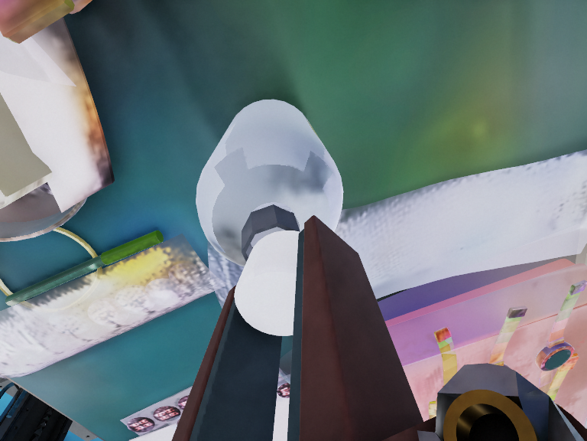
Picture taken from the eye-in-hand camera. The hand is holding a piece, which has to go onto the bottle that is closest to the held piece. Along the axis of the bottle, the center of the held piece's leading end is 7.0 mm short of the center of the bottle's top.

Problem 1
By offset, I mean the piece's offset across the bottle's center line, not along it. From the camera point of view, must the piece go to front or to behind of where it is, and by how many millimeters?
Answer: To front, 2.0 mm
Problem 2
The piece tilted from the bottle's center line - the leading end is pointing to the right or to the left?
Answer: right
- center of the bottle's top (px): (275, 251)
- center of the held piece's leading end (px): (289, 265)
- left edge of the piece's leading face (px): (249, 269)
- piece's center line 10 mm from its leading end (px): (287, 285)
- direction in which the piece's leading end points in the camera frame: [0.04, -0.48, 0.87]
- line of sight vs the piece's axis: 37.7°
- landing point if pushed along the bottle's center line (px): (286, 253)
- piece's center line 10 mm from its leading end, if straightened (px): (293, 284)
